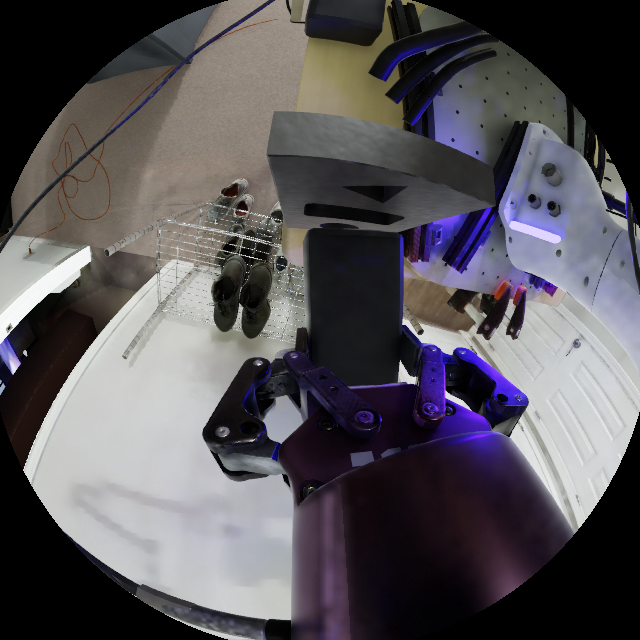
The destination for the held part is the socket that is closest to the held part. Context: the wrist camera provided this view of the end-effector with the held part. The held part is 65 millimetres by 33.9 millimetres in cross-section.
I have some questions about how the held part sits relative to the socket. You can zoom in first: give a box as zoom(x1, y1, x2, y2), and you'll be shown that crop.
zoom(240, 190, 510, 460)
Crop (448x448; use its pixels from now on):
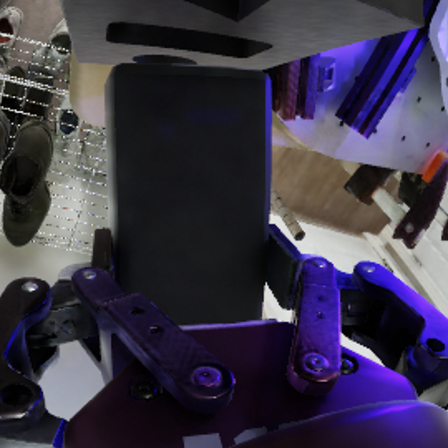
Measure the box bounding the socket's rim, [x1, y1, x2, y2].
[105, 20, 278, 59]
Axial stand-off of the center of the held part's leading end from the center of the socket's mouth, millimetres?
13 mm
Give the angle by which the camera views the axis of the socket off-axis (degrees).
76
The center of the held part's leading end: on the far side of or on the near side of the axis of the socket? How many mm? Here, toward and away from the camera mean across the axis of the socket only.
Unclear from this view: probably between 7 mm to the near side and 6 mm to the far side. A closer look or another angle would help.
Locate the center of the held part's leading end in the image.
(185, 69)
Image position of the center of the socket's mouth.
(186, 40)
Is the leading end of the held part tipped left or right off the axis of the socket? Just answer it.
Left
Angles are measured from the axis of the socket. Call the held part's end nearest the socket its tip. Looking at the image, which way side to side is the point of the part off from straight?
Left
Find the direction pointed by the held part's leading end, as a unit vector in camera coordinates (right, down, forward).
[-0.02, -0.98, -0.20]
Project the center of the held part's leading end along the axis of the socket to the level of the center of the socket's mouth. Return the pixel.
(187, 39)
